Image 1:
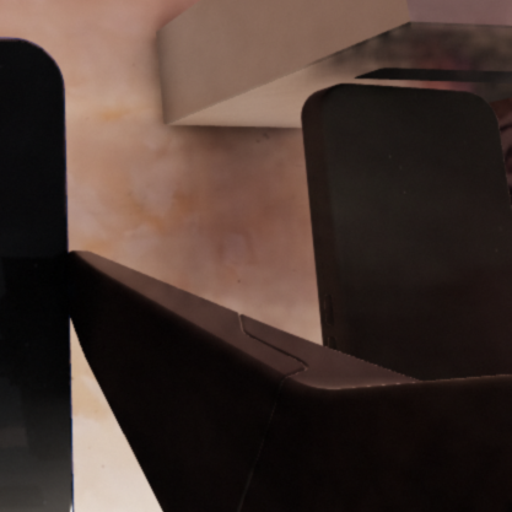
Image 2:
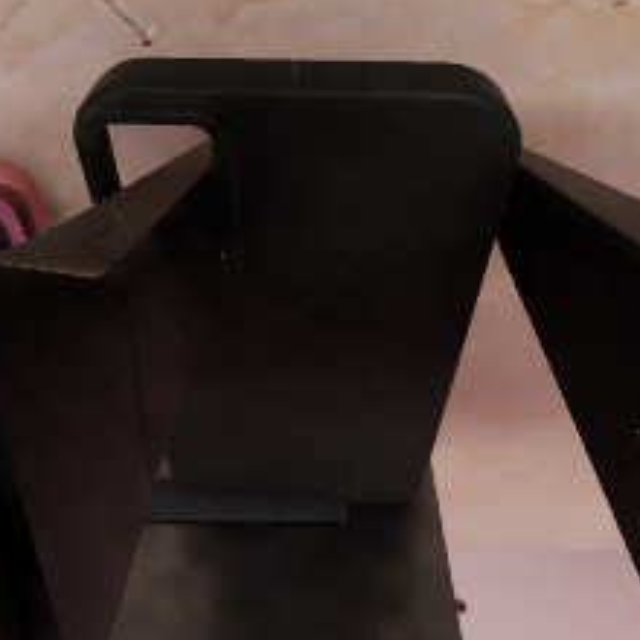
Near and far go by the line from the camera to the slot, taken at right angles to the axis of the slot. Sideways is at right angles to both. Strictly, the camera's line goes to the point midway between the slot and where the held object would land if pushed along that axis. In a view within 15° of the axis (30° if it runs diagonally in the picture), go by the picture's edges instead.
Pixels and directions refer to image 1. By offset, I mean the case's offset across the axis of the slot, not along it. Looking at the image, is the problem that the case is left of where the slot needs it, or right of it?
It's left of it.

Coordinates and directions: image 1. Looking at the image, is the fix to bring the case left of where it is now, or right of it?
The fix is to bring it right.
